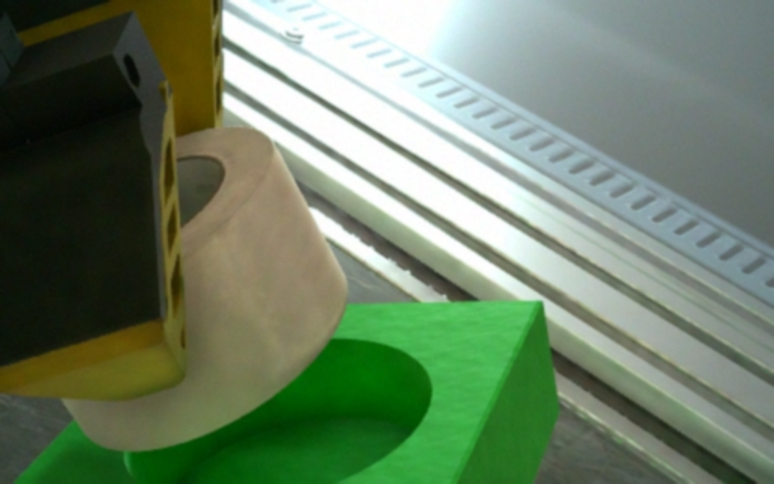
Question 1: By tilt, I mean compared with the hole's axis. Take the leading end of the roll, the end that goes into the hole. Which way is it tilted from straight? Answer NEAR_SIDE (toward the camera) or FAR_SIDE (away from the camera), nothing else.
FAR_SIDE
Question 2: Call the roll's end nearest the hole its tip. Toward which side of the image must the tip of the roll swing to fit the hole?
Left
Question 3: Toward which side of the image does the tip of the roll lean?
Right
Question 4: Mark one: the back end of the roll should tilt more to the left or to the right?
right
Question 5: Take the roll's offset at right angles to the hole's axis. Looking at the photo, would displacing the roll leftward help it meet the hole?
No
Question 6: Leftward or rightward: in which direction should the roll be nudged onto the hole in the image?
Rightward
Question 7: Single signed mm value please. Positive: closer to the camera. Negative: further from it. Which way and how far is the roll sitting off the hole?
-16
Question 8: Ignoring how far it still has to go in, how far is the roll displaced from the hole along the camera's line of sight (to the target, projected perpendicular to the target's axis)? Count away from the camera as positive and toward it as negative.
+16 mm
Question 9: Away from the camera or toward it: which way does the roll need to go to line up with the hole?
toward
